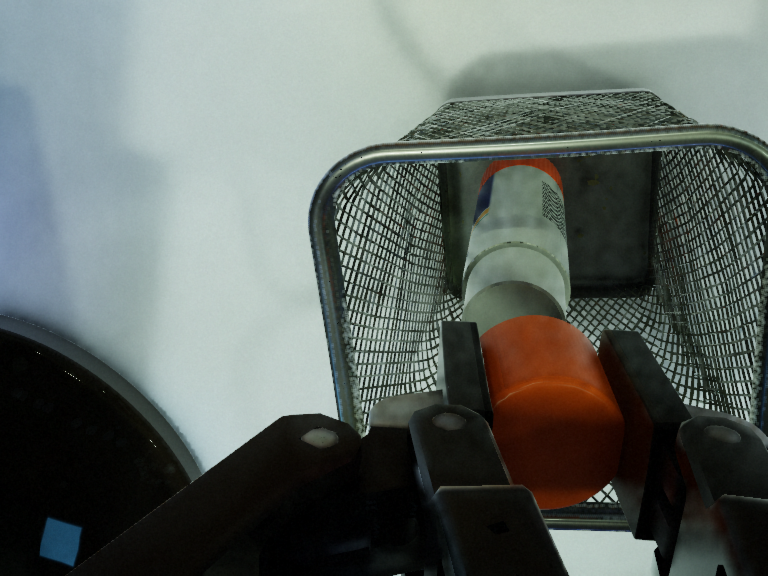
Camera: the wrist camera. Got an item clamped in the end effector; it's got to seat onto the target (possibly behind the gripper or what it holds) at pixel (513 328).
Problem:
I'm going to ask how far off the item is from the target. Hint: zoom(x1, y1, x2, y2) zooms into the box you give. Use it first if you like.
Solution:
zoom(340, 200, 690, 550)
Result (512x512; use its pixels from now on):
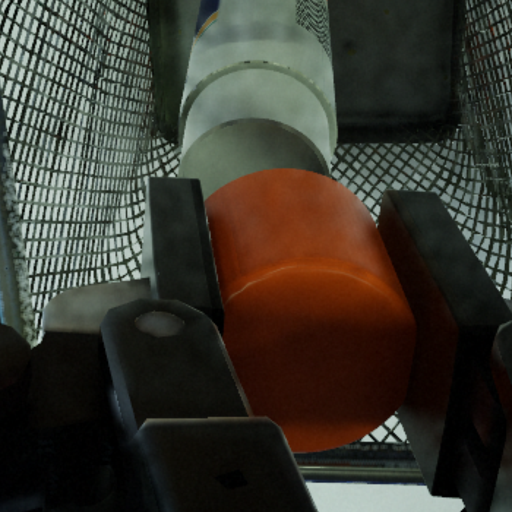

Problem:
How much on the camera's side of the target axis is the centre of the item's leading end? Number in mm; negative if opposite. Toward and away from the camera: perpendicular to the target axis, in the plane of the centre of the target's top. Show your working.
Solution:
Leading end at (278, 259), target at (253, 187)
Gap along the axis ≈ 26.3 mm
Pushed straight on, it lands at (280, 170)
Its miss has a component of 17.6 px toward the camera
Scale that way ≈ 5.71 px/mm
Offset = 17.6 / 5.71 = 3.1 mm
Answer: 3.1

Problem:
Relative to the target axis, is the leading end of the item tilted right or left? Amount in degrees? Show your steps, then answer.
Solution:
Leading end at (278, 259)
20 mm back along its center line: (300, 339)
If it were straight, that would be at (277, 344)
The difference has a component of 22.5 px right
At about 8.36 px/mm, that's 22.5 / 8.36 = 2.7 mm
Its tail end leans asin(2.7 / 20) = 8° that way, so its leading end points left
Answer: left, 8°

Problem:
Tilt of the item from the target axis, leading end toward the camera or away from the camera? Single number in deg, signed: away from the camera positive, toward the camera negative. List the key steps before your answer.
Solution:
Leading end at (278, 259)
20 mm back along its center line: (300, 339)
If it were straight, that would be at (277, 344)
The difference has a component of 5.6 px toward the camera
At about 6.84 px/mm, that's 5.6 / 6.84 = 0.8 mm
Its tail end leans asin(0.8 / 20) = 2° that way, so its leading end points away from the camera
Answer: 2

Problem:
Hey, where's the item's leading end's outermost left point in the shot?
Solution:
(177, 260)

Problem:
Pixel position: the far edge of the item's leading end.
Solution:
(275, 345)

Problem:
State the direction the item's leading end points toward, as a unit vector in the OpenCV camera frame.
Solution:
[0.03, -0.39, 0.92]

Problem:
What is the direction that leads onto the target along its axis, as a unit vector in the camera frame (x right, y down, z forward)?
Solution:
[0.16, -0.43, 0.89]
